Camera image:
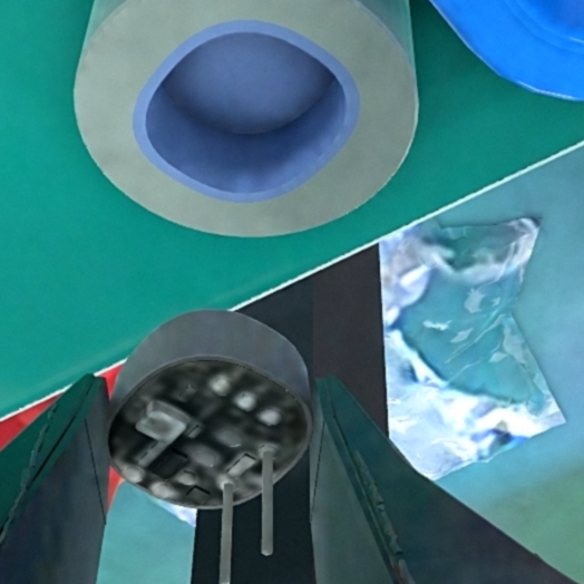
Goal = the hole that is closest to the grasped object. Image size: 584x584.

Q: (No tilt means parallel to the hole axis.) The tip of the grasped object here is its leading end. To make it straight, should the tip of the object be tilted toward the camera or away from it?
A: The tip should be tilted 9° toward the camera.
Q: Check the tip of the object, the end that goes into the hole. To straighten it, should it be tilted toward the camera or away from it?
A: Toward the camera
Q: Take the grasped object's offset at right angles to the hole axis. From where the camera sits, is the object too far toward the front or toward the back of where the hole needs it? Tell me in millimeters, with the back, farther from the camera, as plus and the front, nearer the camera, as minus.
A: +19 mm
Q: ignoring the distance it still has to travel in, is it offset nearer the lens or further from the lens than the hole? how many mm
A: further from the lens, 19 mm
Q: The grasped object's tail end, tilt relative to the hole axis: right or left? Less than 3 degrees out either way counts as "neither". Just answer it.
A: neither
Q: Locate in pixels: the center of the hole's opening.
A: (244, 117)
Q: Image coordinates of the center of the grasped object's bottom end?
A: (209, 381)
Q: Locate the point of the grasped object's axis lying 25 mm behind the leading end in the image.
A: (200, 528)
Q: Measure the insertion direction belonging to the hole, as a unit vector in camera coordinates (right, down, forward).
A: [0.06, -0.70, 0.71]
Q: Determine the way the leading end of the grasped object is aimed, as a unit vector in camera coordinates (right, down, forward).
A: [0.04, -0.58, 0.81]
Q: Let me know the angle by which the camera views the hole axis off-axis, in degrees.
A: 39 degrees
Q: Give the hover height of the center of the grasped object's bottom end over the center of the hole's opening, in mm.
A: 33 mm
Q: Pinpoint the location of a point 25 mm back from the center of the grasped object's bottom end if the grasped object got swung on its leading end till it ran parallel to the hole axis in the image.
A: (195, 546)
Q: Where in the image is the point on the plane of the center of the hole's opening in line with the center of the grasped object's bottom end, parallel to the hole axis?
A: (224, 212)
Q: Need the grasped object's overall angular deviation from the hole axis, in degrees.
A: 9 degrees
